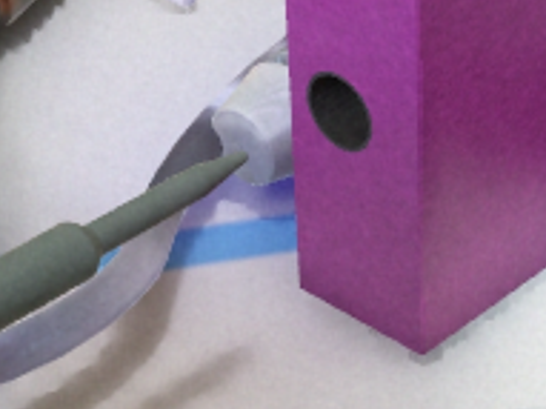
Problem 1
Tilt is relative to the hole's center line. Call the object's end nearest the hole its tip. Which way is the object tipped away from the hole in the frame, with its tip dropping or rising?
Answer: dropping

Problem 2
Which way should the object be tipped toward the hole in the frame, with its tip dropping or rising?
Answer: rising

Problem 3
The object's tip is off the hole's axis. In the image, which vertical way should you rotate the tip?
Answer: Up

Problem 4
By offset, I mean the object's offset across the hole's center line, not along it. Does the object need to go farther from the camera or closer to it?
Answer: Closer to the camera, by 4.3 mm.

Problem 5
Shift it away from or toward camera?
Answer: Toward

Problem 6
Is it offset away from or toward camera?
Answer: Away
